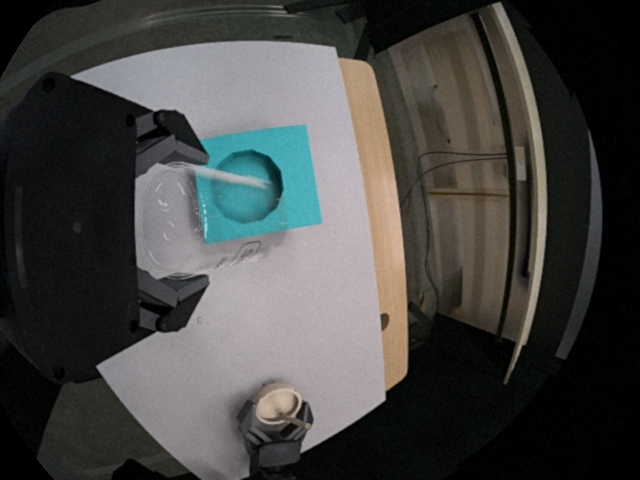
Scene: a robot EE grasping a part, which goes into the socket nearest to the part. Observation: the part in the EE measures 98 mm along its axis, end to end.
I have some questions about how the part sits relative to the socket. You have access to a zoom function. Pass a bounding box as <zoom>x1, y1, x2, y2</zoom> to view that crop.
<zoom>130, 110, 370, 350</zoom>
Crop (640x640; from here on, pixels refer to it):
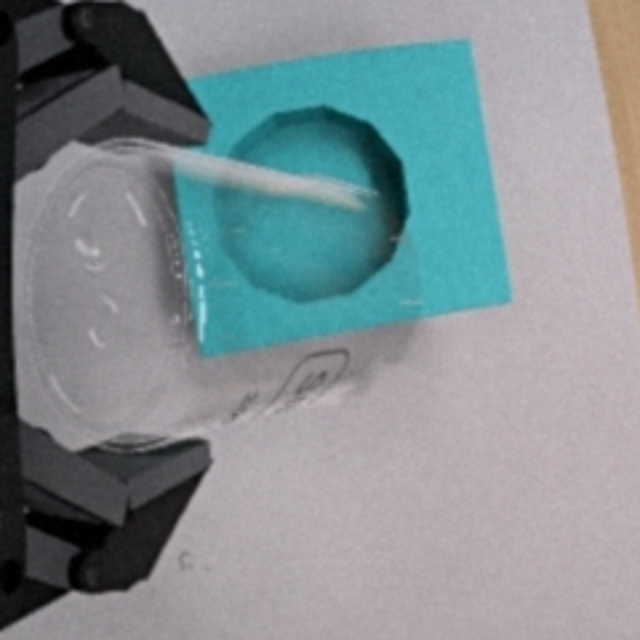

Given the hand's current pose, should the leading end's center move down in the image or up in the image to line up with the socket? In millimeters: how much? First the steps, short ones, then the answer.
Leading end at [323, 291], socket at [310, 201]
Gap along the axis ≈ 25.3 mm
Pushed straight in, it lands at [326, 292]
Its miss has a component of 91.4 px down in the image
Scale that way ≈ 2.63 px/mm
Offset = 91.4 / 2.63 = 34.8 mm
Answer: 34.8 mm up

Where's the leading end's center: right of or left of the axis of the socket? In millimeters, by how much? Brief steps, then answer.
Leading end at [323, 291], socket at [310, 201]
Gap along the axis ≈ 25.3 mm
Pushed straight in, it lands at [326, 292]
Its miss has a component of 17.1 px right
Scale that way ≈ 2.61 px/mm
Offset = 17.1 / 2.61 = 6.6 mm
Answer: 6.6 mm right

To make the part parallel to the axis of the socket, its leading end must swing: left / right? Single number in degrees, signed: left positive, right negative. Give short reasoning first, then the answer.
Leading end at [323, 291]
50 mm back along its center line: [226, 292]
If it were straight, that would be at [314, 288]
The difference has a component of 92.0 px left
At about 3.6 px/mm, that's 92.0 / 3.6 = 25.6 mm
Its rear end leans asin(25.6 / 50) = 31° that way, so its leading end points right
Answer: +31
